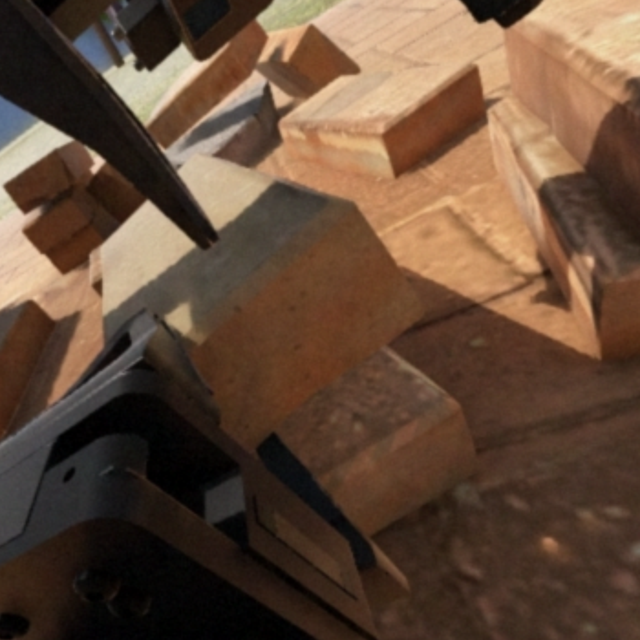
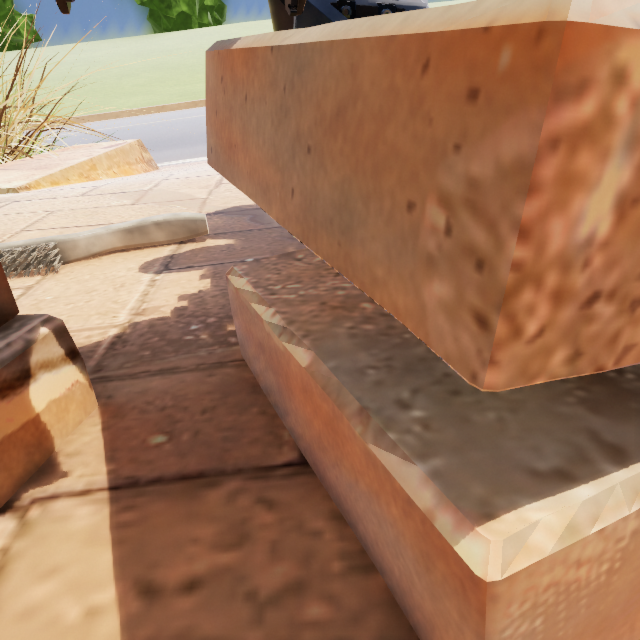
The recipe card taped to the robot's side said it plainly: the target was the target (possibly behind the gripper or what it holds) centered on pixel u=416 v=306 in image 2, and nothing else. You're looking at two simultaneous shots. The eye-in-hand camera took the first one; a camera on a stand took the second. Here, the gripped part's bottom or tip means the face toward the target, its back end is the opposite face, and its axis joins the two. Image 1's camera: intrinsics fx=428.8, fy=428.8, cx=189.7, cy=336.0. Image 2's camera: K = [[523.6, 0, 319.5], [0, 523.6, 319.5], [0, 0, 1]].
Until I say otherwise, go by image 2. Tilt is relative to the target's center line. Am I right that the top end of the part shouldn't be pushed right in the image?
Yes
